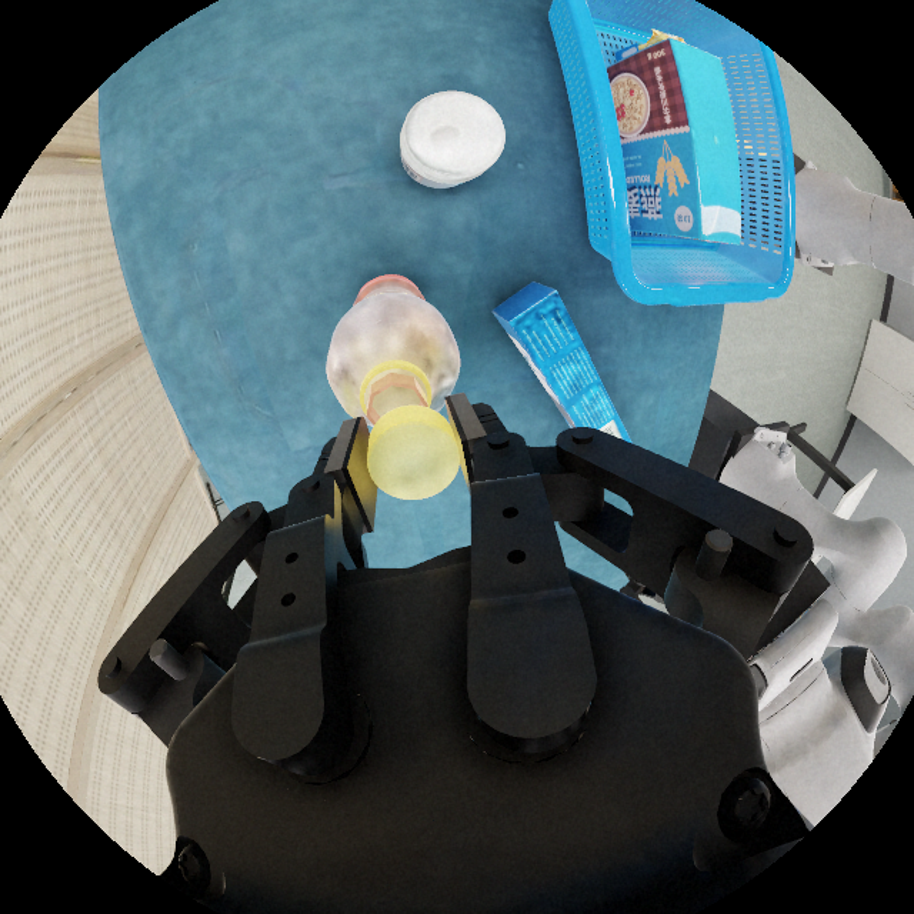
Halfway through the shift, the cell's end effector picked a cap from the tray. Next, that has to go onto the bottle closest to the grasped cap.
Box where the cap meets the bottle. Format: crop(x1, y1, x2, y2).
crop(350, 340, 500, 490)
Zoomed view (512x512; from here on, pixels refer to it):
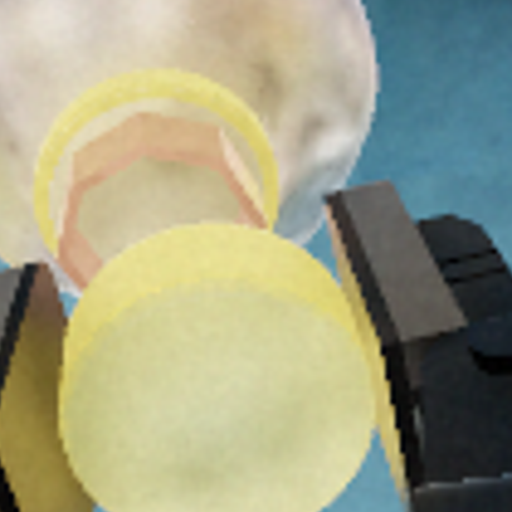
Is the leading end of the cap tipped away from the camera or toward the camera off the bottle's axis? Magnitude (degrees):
Away, 3°
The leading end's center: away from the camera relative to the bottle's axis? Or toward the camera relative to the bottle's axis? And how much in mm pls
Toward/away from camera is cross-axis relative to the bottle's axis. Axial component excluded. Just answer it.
Away, 3.2 mm
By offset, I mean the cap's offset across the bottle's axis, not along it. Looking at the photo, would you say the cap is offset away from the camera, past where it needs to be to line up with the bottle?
Yes
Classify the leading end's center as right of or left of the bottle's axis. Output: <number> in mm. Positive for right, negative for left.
3.9
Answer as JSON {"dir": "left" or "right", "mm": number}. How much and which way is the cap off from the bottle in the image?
{"dir": "right", "mm": 3.9}
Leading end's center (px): (210, 352)
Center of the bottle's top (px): (160, 241)
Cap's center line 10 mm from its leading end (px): (217, 404)
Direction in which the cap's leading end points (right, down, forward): [-0.17, -0.52, 0.84]
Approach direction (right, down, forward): [-0.19, -0.57, 0.80]
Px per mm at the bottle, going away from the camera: 7.9
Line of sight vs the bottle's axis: 27°
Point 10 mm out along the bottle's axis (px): (164, 285)
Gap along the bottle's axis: 19.1 mm
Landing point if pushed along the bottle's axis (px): (197, 262)
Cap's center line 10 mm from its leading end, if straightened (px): (219, 409)
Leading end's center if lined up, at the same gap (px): (168, 330)
